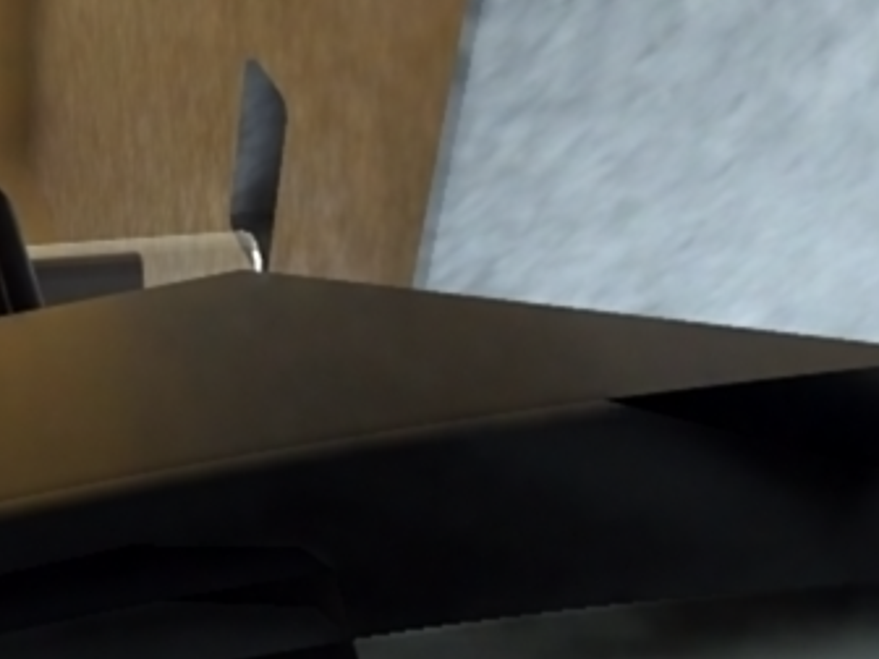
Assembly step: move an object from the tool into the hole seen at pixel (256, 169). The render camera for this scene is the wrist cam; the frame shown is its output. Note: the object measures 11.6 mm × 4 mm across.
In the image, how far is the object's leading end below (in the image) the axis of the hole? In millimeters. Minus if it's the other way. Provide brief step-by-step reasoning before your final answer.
Leading end at (260, 324), hole at (256, 169)
Gap along the axis ≈ 4.0 mm
Pushed straight in, it lands at (319, 313)
Its miss has a component of 152.7 px down in the image
Scale that way ≈ 15.45 px/mm
Offset = 152.7 / 15.45 = 9.9 mm
Final answer: 9.9
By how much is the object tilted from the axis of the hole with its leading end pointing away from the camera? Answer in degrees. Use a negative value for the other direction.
-16
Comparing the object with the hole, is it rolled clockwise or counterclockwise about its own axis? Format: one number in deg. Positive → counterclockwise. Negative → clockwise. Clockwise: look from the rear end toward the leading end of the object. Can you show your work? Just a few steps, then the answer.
Across its leading end, its midline runs from (257, 238) to (264, 407)
Matched to the hole, that would run from (259, 251) to (261, 392)
So it's rolled about 16° counterclockwise
Final answer: 16
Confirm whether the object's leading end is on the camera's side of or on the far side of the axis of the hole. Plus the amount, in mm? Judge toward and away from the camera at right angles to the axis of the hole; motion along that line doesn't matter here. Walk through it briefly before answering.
Leading end at (260, 324), hole at (256, 169)
Gap along the axis ≈ 4.0 mm
Pushed straight in, it lands at (319, 313)
Its miss has a component of 38.2 px towards the camera
Scale that way ≈ 5.61 px/mm
Offset = 38.2 / 5.61 = 6.8 mm
Final answer: camera's side, 6.8 mm
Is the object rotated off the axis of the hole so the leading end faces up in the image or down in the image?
down
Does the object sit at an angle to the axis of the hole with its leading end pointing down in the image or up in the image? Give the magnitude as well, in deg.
down, 5 degrees
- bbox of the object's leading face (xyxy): [253, 225, 267, 422]
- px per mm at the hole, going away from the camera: 5.3
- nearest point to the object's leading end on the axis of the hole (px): (201, 177)
